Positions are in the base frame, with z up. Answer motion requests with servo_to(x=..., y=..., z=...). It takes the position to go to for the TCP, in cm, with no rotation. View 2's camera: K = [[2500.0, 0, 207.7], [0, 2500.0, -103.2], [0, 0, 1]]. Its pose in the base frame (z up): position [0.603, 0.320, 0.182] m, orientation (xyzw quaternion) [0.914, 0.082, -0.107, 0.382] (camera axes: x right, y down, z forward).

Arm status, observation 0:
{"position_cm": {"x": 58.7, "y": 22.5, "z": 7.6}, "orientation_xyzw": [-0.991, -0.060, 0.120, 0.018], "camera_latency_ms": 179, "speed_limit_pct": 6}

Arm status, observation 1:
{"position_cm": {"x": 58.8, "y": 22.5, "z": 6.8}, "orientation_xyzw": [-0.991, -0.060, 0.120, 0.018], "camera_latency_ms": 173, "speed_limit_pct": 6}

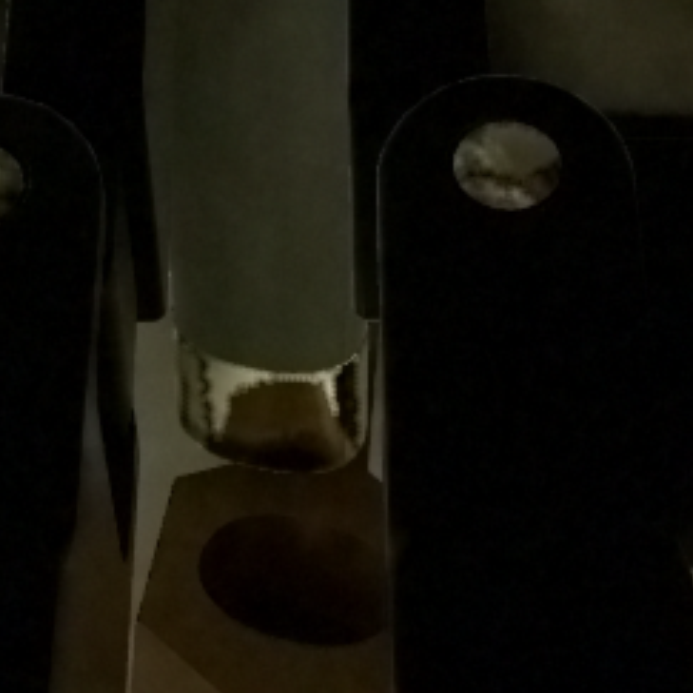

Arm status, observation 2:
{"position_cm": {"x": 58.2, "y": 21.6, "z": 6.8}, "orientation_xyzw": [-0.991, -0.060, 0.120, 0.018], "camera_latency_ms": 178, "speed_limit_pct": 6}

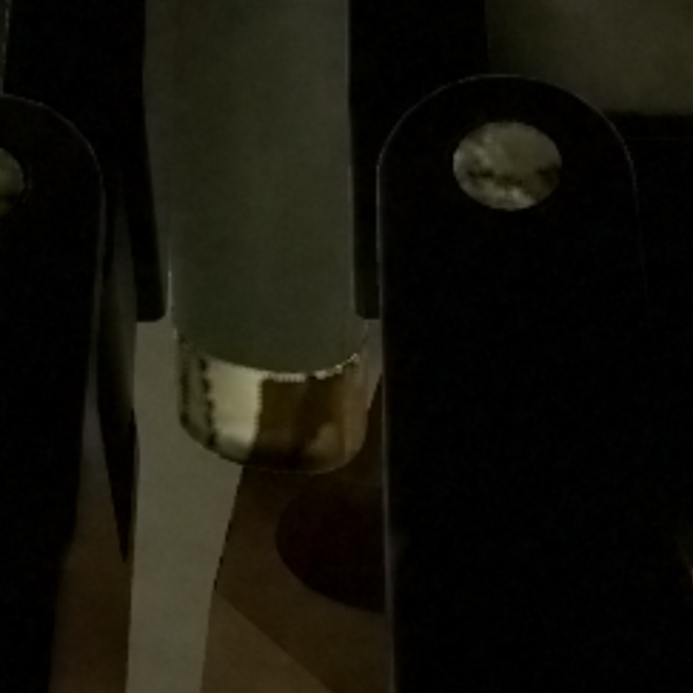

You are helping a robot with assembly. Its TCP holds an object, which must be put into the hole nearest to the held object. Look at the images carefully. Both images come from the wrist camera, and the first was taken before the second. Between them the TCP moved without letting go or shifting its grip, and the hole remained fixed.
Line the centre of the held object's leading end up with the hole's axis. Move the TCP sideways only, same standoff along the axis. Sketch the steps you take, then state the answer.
Now at {"x": 58.2, "y": 21.6, "z": 6.8}
Move by {"x": 1.1, "y": 0.0, "z": 0.8}
x: 58.2 + 1.1 = 59.3
y: 21.6 + 0.0 = 21.6
z: 6.8 + 0.8 = 7.6
Answer: servo_to(x=59.3, y=21.6, z=7.6)
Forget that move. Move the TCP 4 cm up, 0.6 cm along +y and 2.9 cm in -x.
servo_to(x=55.3, y=22.2, z=10.8)
